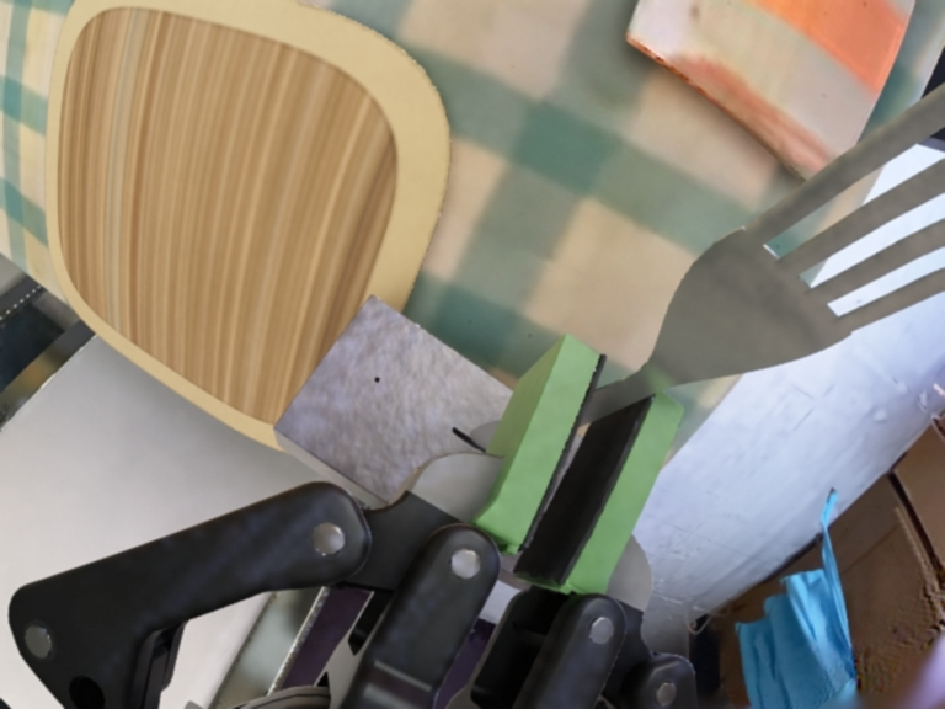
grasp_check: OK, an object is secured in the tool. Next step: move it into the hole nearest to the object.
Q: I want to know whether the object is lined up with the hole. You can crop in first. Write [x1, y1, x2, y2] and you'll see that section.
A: [410, 370, 540, 500]
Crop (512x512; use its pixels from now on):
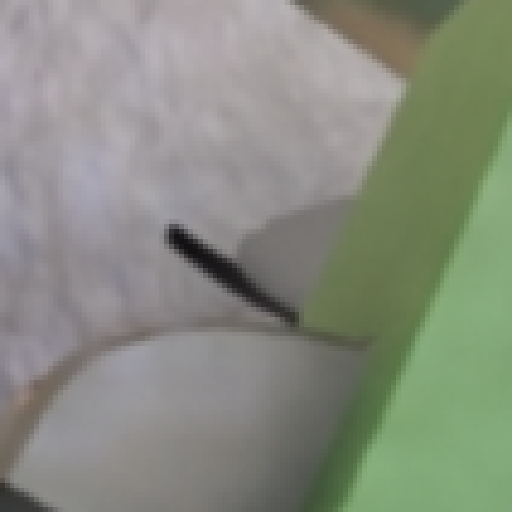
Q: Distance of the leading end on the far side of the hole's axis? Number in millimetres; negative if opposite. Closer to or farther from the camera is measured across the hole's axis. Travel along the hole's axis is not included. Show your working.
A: Leading end at (280, 300), hole at (238, 281)
Gap along the axis ≈ 3.1 mm
Pushed straight in, it lands at (269, 305)
Its miss has a component of 18.7 px away from the camera
Scale that way ≈ 9.93 px/mm
Offset = 18.7 / 9.93 = 1.9 mm
So: 1.9
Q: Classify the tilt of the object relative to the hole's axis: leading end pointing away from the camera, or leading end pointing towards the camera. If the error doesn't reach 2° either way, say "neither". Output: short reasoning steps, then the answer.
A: If it were straight, the object would be seen about 23° from end-on
It's seen about 17° from end-on
Its tail end leans 23 - 17 = 6° towards the camera, so its leading end points away from the camera
So: away
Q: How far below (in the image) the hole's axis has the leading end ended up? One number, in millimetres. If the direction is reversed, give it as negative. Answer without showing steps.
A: 3.2
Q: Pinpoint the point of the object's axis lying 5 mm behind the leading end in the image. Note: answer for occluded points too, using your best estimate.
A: (295, 293)
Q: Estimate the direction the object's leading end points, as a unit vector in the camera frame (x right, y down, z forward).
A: [-0.26, 0.30, 0.92]
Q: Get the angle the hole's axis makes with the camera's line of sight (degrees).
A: 22°
